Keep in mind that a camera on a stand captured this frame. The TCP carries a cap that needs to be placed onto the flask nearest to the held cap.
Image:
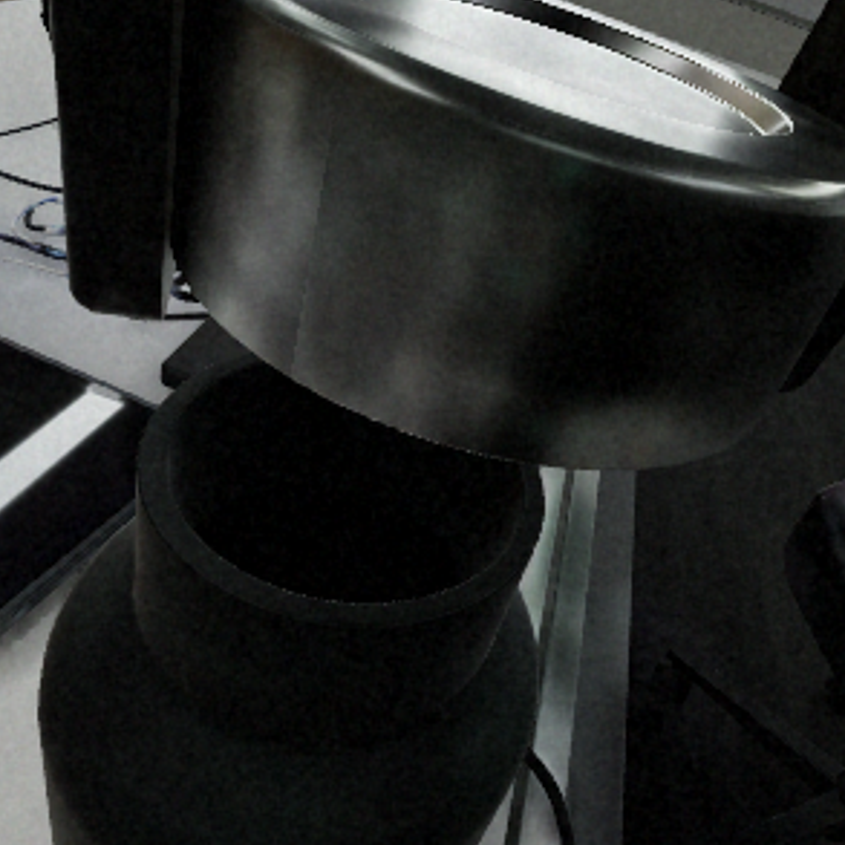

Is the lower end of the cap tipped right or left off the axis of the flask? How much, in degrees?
0 degrees

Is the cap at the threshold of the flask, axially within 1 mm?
No

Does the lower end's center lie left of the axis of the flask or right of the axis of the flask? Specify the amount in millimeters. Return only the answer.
9 mm right

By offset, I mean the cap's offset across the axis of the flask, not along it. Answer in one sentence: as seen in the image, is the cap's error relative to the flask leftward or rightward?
Its error is rightward.
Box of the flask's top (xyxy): [134, 342, 546, 625]
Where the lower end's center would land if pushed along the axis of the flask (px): x=420, y=502

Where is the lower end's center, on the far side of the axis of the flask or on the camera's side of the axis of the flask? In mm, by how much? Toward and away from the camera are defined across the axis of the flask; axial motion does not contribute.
5 mm to the camera's side
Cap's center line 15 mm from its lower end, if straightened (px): x=539, y=123
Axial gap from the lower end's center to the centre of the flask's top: 31 mm

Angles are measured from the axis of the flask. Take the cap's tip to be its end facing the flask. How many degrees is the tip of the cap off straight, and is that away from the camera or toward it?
2°, toward the camera

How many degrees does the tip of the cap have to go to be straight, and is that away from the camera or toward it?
2°, away from the camera
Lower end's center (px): x=491, y=275
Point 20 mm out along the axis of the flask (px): x=389, y=322
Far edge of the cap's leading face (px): x=505, y=182
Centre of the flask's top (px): x=358, y=457
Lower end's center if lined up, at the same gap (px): x=411, y=229
